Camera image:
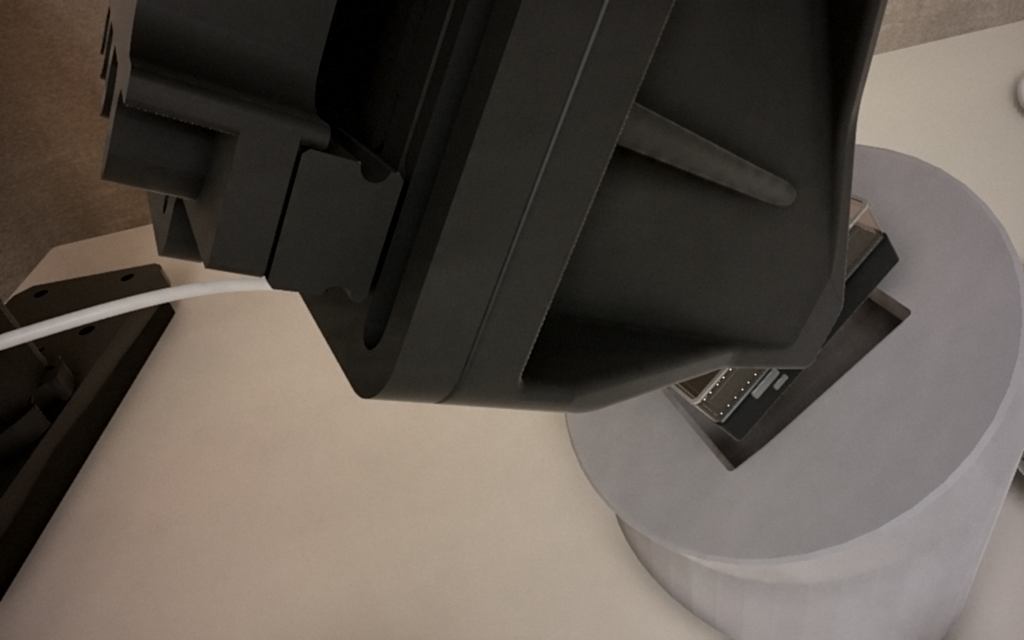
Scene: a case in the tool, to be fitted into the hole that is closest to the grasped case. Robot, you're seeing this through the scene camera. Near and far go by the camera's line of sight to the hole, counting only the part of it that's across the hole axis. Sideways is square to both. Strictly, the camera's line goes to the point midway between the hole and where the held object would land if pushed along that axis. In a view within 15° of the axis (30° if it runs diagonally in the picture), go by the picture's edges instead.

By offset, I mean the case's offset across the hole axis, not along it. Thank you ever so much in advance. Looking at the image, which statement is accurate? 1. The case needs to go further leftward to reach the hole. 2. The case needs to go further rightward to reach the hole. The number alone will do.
1
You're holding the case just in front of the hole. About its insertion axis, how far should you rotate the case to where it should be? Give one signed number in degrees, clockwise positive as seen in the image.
+8°
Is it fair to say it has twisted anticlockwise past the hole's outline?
Yes
